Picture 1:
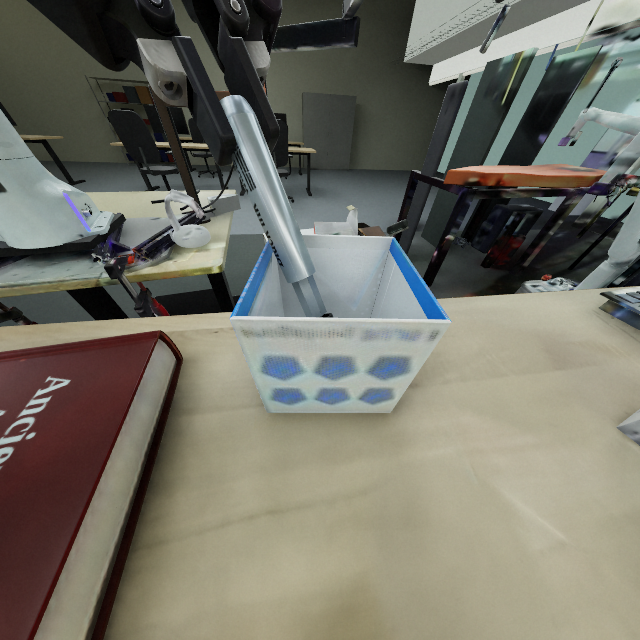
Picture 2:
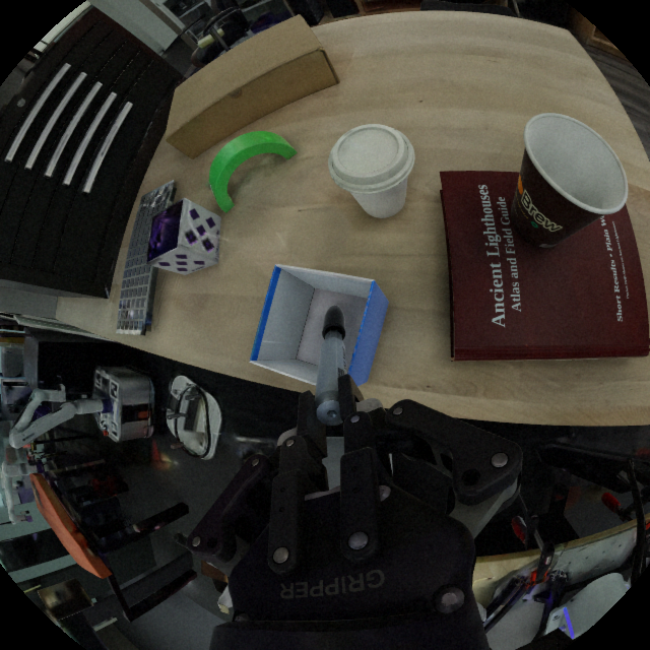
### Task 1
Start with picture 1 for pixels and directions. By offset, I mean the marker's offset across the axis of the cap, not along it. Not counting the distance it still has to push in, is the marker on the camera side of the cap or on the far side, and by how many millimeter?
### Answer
On the far side, 3 mm.
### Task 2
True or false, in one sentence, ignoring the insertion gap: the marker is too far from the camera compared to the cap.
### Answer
True, it is too far from the camera.
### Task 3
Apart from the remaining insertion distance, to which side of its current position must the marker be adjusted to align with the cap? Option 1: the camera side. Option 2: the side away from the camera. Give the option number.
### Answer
1
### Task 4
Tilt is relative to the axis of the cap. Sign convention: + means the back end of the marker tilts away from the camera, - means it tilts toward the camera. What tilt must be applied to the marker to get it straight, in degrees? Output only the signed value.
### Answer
+11
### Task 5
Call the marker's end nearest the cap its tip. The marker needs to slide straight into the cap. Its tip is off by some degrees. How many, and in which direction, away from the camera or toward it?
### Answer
11 degrees, away from the camera.
